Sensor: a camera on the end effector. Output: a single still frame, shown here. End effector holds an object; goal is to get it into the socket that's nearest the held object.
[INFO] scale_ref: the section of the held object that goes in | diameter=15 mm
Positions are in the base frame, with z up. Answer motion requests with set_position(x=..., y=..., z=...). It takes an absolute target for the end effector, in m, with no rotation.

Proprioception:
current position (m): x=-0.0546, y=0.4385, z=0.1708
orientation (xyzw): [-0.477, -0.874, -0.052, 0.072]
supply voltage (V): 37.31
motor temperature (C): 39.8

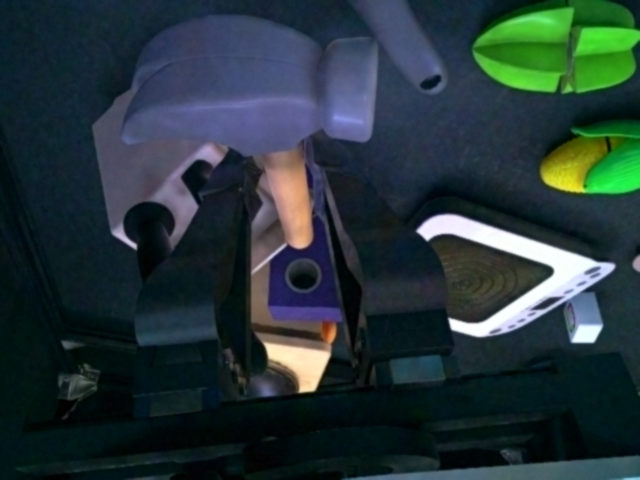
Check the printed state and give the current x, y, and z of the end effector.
x=-0.0546, y=0.4385, z=0.1708

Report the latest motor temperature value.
39.8 C

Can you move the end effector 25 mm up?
set_position(x=-0.0546, y=0.4385, z=0.1958)
